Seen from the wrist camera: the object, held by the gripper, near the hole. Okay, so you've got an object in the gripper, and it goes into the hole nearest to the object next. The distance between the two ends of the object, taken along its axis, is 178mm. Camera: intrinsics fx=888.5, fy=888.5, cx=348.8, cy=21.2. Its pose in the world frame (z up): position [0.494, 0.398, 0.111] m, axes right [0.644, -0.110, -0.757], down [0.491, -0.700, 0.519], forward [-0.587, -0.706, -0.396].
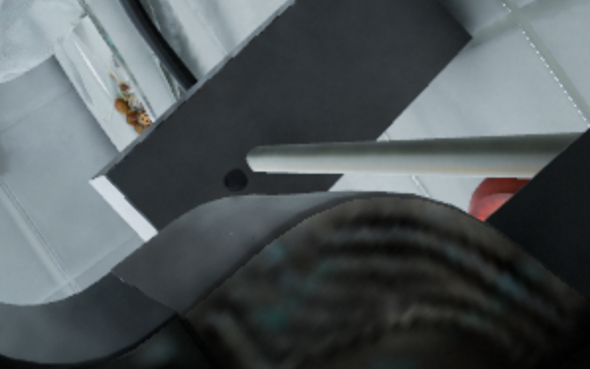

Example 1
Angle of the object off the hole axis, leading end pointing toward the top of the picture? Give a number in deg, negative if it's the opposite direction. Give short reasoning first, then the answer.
Leading end at (258, 158)
50 mm back along its center line: (356, 157)
If it were straight, that would be at (350, 139)
The difference has a component of 18.2 px toward the bottom of the picture
At about 7.33 px/mm, that's 18.2 / 7.33 = 2.5 mm
Its tail end leans asin(2.5 / 50) = 3° that way, so its leading end points toward the top of the picture
Answer: 3

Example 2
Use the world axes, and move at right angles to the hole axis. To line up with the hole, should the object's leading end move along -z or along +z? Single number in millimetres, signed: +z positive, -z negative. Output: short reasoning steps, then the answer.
Move right ≈ 3.3 mm, along [0.44, -0.39, -0.81]
Move toward the bottom of the picture ≈ 3.1 mm, along [0.60, -0.54, 0.59]
z: 3.3 × -0.81 + 3.1 × 0.59 = -0.8 mm
Answer: -0.8

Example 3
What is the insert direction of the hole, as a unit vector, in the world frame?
[-0.67, -0.75, 0.00]

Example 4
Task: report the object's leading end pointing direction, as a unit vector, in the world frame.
[-0.70, -0.71, -0.02]

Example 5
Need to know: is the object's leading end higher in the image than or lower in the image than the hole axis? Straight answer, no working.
Higher

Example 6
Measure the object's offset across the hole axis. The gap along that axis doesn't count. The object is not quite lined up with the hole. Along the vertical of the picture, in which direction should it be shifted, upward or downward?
Downward
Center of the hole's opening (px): (235, 180)
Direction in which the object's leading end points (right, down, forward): [-0.36, 0.14, 0.92]
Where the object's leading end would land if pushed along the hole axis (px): (221, 166)
